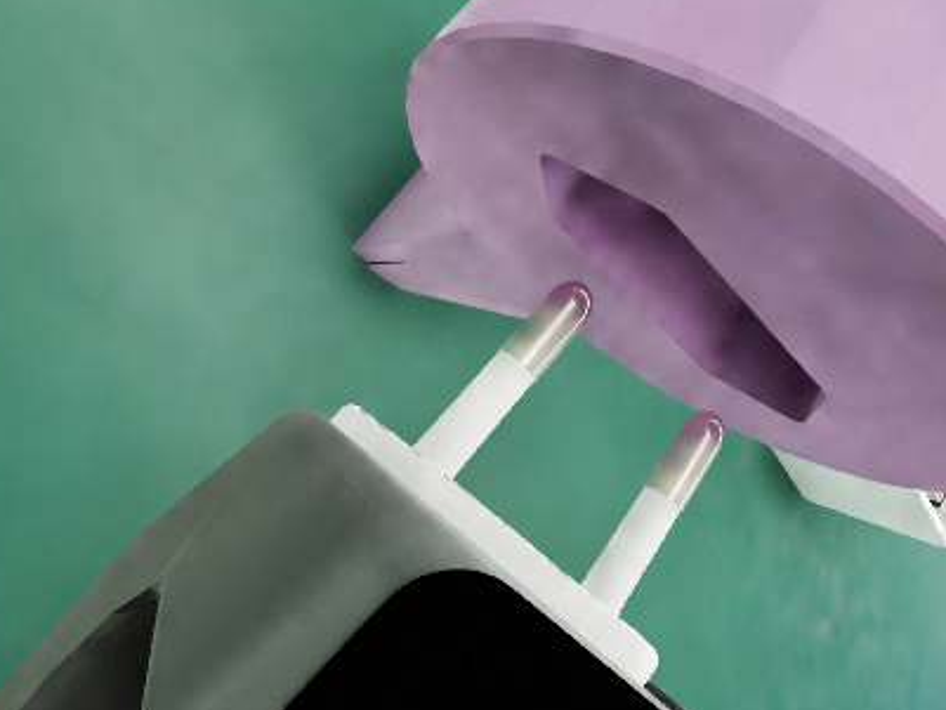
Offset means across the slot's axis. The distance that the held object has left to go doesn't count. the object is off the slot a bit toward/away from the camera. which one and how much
away, 8.5 mm
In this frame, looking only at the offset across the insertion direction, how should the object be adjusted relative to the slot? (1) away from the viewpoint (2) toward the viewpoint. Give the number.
2
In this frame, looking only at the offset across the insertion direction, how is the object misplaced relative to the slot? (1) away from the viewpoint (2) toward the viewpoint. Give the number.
1
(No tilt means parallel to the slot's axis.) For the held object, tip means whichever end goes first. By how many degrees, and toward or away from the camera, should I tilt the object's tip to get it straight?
1.5 degrees, toward the camera.
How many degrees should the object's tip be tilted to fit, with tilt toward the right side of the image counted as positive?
-4.6°
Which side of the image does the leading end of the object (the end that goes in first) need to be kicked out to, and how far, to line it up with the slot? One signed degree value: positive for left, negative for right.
4.6°
